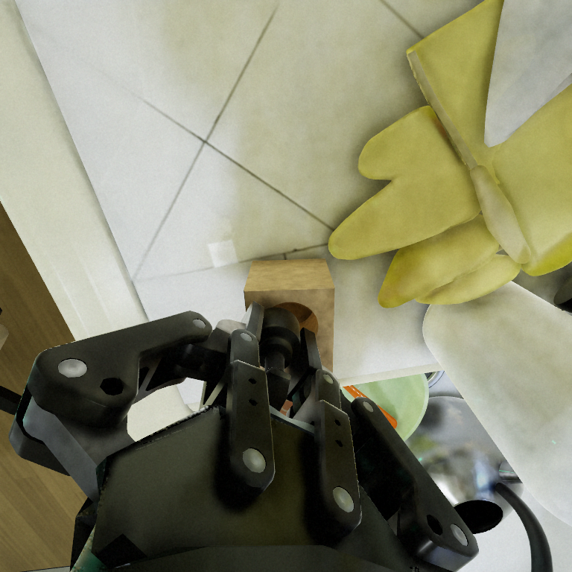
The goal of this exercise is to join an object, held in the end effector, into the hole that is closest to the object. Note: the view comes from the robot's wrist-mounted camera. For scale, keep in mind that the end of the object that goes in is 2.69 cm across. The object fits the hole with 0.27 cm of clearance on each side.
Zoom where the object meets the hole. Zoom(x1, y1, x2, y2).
zoom(190, 290, 350, 450)
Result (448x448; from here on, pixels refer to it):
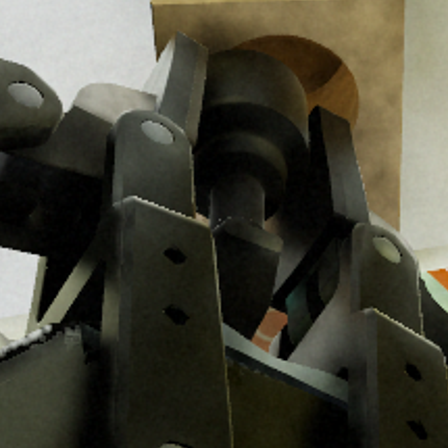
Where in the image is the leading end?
[240, 108]
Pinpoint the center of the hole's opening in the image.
[279, 105]
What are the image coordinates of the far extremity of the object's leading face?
[239, 166]
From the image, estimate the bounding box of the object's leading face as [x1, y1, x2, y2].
[172, 47, 307, 165]
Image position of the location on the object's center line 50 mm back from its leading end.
[229, 268]
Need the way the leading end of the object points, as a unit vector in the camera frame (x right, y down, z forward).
[0.00, -0.35, 0.94]
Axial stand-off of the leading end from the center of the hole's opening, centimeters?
0.2 cm
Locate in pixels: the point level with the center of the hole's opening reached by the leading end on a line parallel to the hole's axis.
[240, 102]
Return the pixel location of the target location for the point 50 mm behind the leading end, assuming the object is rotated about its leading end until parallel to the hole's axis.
[228, 281]
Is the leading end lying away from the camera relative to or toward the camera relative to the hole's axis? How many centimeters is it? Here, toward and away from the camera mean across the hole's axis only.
Toward, 0.1 cm
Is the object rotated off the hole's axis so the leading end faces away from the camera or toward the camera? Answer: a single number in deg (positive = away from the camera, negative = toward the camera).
3
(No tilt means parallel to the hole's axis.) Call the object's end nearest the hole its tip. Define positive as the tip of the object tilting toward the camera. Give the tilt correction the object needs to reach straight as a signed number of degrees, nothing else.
3
